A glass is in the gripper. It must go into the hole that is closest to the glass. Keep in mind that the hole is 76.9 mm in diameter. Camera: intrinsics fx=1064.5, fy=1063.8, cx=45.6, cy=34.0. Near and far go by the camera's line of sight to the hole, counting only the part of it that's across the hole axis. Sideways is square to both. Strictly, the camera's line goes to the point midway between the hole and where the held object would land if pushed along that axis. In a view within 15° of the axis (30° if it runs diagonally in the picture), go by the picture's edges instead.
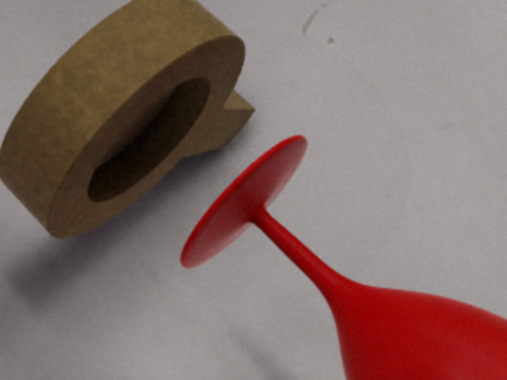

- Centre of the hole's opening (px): (150, 141)
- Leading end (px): (242, 200)
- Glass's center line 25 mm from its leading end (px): (286, 241)
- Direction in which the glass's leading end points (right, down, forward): [-0.65, -0.62, 0.44]
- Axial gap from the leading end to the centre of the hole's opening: 5.08 cm
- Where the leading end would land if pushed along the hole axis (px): (159, 121)
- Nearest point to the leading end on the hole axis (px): (230, 219)
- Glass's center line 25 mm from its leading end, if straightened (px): (285, 242)

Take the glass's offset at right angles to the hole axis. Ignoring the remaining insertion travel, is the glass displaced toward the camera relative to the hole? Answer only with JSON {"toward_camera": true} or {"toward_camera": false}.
{"toward_camera": true}
